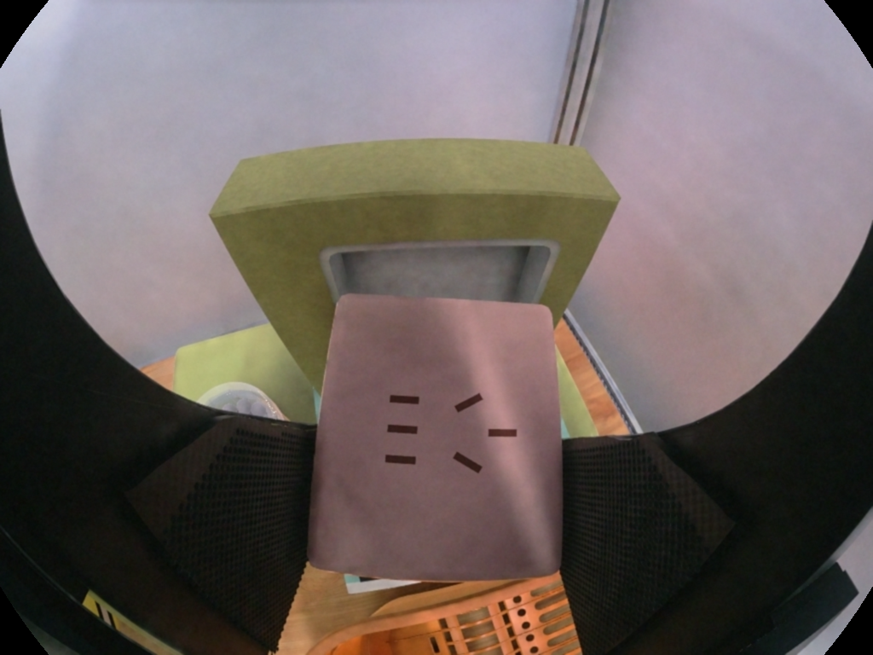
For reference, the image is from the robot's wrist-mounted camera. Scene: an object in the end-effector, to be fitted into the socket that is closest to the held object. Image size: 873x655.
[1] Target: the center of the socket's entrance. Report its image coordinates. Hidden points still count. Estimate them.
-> (439, 312)
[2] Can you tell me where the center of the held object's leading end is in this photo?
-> (441, 337)
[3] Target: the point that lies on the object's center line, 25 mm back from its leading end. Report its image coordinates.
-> (438, 409)
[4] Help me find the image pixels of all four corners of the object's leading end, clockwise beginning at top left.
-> (338, 289), (551, 301), (507, 367), (367, 360)
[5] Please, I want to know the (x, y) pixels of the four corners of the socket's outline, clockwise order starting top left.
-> (326, 253), (553, 245), (512, 350), (360, 359)
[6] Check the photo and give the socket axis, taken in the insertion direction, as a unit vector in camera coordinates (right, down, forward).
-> [-0.08, -0.84, 0.54]
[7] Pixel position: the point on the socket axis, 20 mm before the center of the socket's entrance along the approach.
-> (444, 364)
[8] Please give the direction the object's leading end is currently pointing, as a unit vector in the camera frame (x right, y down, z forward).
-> [0.04, -0.90, 0.43]
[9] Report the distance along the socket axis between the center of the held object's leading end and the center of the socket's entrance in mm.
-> 7.7 mm
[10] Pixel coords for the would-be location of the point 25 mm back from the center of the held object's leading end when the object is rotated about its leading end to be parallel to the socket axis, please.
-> (447, 406)
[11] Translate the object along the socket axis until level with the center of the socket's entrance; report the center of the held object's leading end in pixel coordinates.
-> (439, 318)
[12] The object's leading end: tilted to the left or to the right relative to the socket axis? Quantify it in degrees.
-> 7 degrees right
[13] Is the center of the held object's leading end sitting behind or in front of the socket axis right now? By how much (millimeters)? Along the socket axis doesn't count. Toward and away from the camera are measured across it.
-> 3.7 mm behind
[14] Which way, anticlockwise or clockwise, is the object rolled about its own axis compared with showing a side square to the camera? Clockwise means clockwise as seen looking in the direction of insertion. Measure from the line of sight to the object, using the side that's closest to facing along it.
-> Clockwise
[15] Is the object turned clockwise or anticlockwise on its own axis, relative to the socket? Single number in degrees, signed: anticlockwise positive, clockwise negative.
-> -1
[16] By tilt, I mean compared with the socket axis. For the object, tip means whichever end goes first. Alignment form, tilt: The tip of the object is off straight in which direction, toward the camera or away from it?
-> The tip is off straight by 7° toward the camera.
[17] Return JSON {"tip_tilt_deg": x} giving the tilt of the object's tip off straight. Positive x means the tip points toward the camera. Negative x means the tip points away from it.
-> {"tip_tilt_deg": 7}
